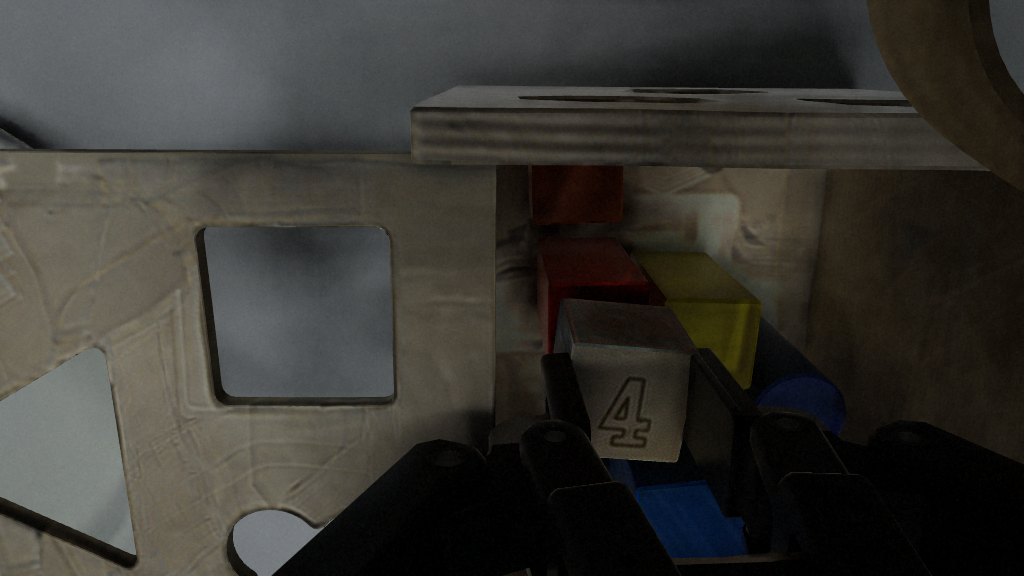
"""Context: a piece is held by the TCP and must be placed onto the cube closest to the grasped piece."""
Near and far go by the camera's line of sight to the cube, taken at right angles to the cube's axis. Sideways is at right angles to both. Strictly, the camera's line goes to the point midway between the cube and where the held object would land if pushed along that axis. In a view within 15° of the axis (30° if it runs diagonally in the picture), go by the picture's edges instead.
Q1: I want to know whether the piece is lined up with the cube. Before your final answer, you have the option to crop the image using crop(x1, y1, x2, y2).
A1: crop(520, 250, 700, 430)
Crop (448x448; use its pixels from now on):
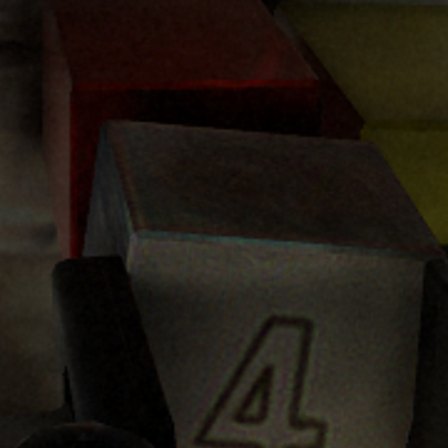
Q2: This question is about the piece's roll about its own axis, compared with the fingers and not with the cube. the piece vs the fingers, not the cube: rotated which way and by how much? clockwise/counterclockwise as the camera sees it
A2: clockwise, 8°
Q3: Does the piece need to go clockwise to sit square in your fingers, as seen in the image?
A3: No
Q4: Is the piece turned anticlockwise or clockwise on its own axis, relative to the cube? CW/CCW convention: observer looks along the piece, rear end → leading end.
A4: Clockwise
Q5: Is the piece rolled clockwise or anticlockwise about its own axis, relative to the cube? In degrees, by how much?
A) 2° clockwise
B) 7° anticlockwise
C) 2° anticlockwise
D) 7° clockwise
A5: D
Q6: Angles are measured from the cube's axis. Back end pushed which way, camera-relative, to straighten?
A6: Toward the camera.
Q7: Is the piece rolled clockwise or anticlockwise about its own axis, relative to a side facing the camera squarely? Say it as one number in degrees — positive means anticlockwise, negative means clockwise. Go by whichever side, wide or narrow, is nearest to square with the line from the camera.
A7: -27
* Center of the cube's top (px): (194, 201)
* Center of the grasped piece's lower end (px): (218, 255)
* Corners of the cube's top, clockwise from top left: (69, 83), (325, 78), (314, 313), (69, 318)
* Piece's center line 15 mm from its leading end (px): (244, 321)
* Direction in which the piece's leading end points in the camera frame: [-0.04, -0.36, 0.93]
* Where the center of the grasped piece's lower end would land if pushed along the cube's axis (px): (197, 200)
